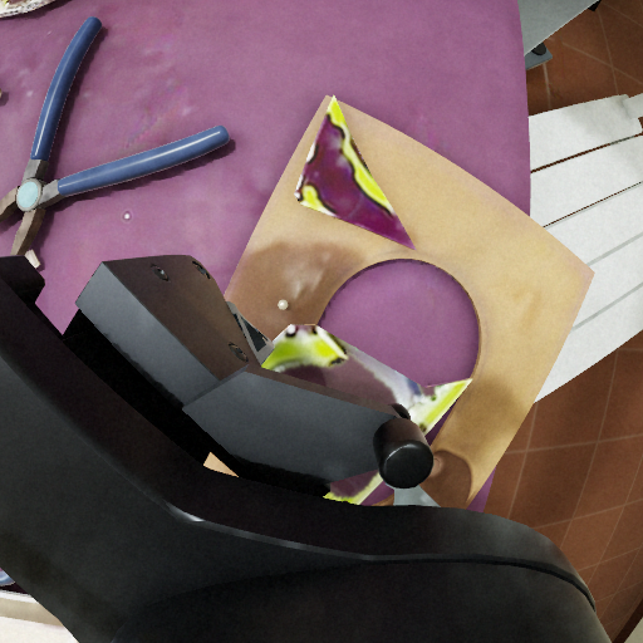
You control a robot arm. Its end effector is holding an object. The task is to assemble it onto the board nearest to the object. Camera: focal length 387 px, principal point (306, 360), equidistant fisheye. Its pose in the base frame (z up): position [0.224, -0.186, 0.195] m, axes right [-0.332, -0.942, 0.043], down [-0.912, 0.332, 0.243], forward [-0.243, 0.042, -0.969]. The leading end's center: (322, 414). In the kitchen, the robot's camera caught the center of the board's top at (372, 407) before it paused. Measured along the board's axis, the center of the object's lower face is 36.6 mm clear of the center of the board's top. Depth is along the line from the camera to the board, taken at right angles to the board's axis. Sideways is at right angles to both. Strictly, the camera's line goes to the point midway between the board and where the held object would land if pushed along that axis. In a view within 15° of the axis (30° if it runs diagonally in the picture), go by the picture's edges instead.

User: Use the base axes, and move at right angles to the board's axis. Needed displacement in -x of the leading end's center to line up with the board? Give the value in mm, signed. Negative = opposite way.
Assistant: 20.0
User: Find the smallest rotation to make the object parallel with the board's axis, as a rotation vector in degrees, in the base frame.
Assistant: [-7, -5, 0]
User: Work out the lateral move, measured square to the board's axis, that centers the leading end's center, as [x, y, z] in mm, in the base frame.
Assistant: [-20.0, -21.7, 0.0]
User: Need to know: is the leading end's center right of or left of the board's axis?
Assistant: left
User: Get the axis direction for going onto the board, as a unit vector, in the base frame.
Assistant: [0.00, 0.00, -1.00]
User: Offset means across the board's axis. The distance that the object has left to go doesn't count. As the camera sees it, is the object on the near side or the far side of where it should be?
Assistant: the near side
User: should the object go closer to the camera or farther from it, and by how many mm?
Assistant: farther from the camera, 21.2 mm
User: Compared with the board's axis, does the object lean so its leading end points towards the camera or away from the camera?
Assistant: away
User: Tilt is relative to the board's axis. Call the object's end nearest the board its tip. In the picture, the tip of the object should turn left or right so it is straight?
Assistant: right
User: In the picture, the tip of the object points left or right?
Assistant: left
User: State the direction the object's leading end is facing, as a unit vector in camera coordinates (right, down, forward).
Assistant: [-0.14, -0.12, 0.98]
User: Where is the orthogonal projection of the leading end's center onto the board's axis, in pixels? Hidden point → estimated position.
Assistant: (391, 440)
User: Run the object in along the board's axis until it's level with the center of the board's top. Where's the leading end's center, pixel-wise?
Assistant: (315, 384)
